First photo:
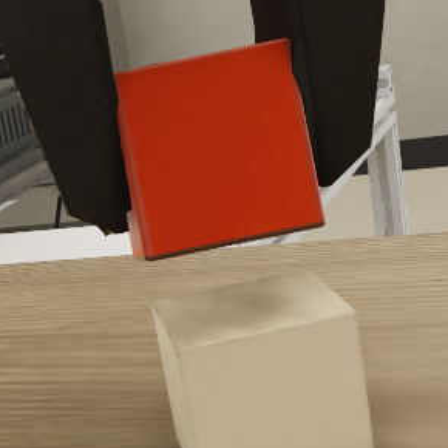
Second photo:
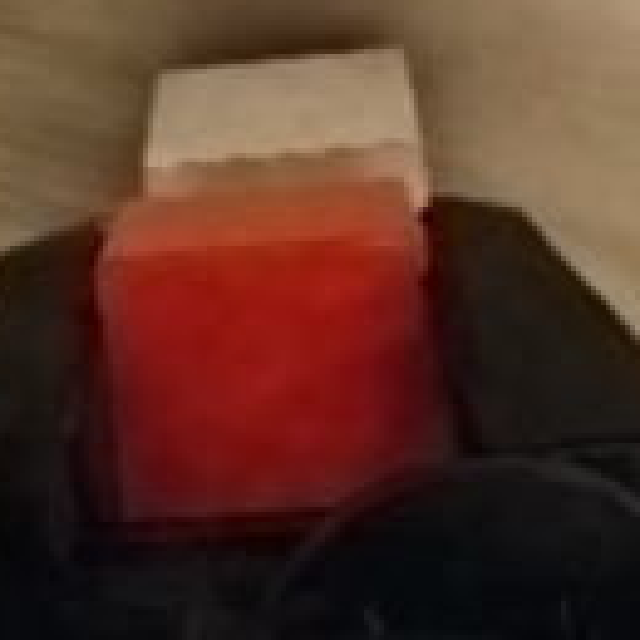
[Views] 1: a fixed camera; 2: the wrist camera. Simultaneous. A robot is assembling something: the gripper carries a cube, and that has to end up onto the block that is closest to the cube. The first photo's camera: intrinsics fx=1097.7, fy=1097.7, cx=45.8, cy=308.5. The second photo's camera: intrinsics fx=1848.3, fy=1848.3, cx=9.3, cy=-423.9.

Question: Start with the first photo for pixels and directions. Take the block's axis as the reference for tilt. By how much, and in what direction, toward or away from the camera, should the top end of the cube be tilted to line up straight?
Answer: 14° toward the camera
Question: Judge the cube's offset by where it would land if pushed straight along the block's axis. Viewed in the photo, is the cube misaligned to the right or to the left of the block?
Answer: Left
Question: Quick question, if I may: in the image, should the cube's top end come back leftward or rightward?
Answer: It should come back 2° rightward.
